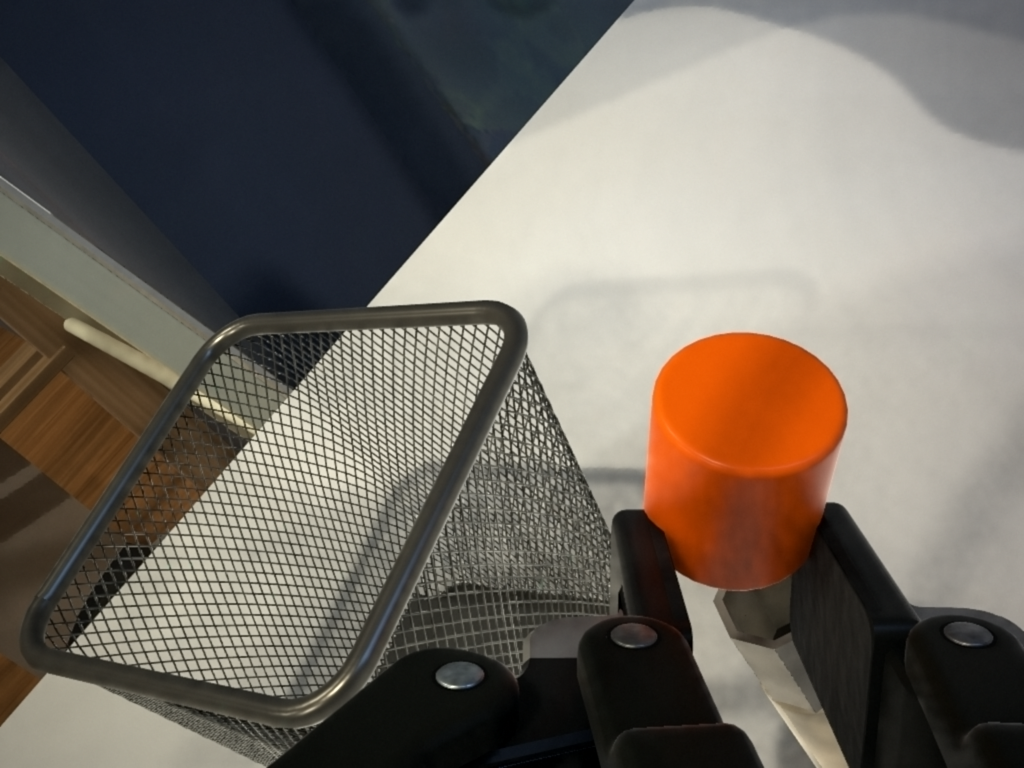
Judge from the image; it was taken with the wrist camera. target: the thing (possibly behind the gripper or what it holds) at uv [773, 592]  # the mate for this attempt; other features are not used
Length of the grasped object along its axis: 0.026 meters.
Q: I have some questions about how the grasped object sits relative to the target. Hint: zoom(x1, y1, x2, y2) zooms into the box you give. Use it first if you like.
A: zoom(530, 370, 910, 750)
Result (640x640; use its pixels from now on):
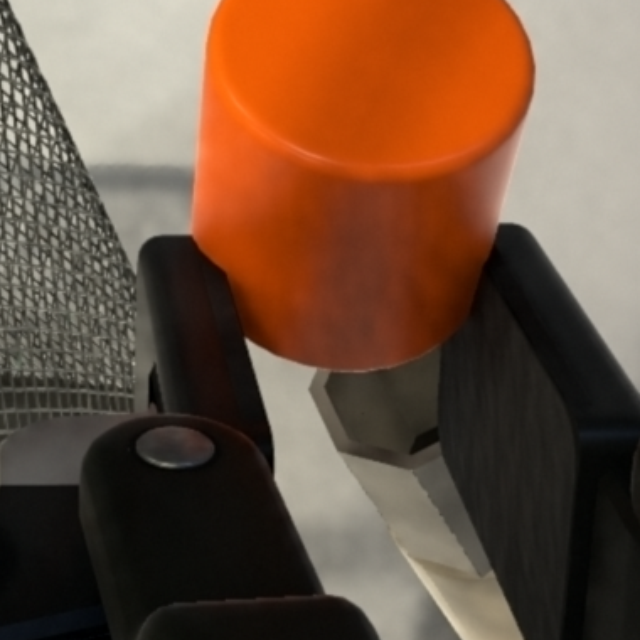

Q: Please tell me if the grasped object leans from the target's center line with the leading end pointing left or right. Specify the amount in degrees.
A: left, 23.3 degrees

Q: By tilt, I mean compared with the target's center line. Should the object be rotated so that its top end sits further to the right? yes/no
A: no

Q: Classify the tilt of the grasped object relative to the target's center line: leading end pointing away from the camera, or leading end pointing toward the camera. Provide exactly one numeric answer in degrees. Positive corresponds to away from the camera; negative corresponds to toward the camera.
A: 10.4

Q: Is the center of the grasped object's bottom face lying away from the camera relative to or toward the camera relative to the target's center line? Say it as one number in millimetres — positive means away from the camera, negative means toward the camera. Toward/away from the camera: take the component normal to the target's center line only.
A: 0.0

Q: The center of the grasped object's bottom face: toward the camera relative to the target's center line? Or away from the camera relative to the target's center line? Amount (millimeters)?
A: 0.0 mm

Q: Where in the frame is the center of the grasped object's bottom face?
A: [334, 253]

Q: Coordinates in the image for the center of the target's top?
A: [410, 374]

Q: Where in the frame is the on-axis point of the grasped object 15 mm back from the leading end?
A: [354, 142]

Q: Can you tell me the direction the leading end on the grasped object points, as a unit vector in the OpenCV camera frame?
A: [0.03, 0.67, 0.74]

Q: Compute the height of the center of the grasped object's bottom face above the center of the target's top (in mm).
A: 20.1 mm

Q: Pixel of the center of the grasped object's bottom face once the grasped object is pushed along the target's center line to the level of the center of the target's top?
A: [409, 375]
